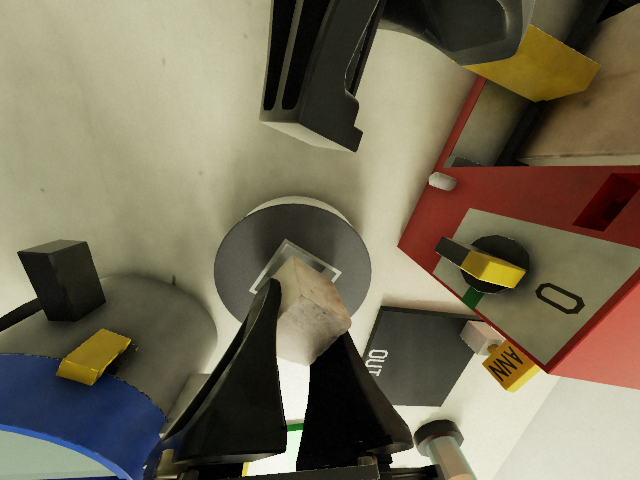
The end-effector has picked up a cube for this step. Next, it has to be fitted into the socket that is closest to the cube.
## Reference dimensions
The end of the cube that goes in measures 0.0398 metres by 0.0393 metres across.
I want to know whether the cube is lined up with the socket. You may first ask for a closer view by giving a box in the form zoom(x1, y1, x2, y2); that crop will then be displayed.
zoom(190, 170, 360, 340)
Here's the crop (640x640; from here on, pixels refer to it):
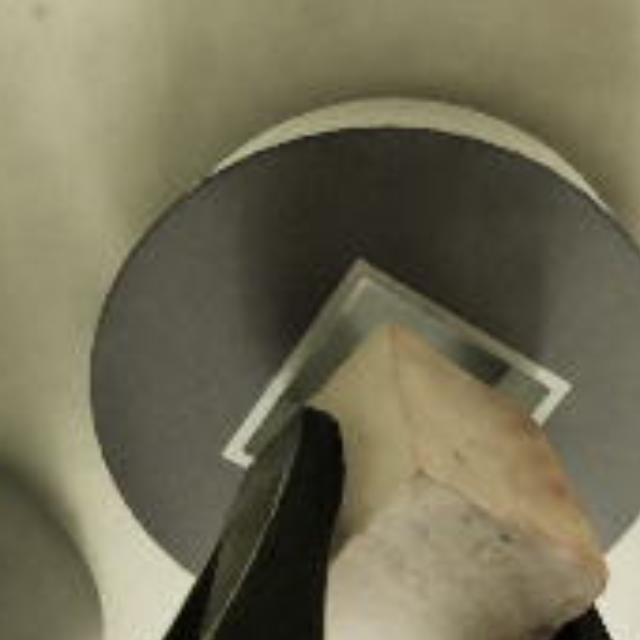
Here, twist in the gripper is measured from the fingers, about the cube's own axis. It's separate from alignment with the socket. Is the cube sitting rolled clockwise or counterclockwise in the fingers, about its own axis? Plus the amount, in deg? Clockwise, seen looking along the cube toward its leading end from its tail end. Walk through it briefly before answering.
Across its leading end, its midline runs from (329, 514) to (465, 368)
Square in the fingers, that would run from (338, 518) to (456, 363)
So it's rolled about 6° clockwise
Answer: 6 degrees clockwise
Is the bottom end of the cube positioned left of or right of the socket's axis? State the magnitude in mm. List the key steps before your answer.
Leading end at (396, 443), socket at (397, 420)
Gap along the axis ≈ 8.0 mm
Pushed straight in, it lands at (397, 419)
Its miss has a component of 0.7 px right
Scale that way ≈ 5.06 px/mm
Offset = 0.7 / 5.06 = 0.1 mm
Answer: 0.1 mm right
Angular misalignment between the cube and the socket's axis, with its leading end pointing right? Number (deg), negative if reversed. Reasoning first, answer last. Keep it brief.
Leading end at (396, 443)
30 mm back along its center line: (418, 567)
If it were straight, that would be at (387, 561)
The difference has a component of 32.3 px right
At about 6.68 px/mm, that's 32.3 / 6.68 = 4.8 mm
Its tail end leans asin(4.8 / 30) = 9° that way, so its leading end points left
Answer: -9
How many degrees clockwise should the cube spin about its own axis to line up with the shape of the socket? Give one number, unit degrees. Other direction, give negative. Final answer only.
-8
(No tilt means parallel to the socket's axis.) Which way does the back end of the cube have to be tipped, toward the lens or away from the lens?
Toward the lens
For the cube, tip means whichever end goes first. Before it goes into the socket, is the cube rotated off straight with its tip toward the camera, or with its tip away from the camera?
It's rotated with its tip toward the camera.
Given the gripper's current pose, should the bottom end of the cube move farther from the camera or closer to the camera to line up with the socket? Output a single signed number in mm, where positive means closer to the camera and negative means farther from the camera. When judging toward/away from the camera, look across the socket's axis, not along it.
-0.1
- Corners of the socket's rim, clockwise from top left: (359, 275), (553, 388), (429, 544), (240, 452)
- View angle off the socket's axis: 33 degrees
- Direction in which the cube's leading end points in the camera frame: [-0.23, -0.40, 0.89]
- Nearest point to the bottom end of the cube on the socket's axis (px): (395, 443)
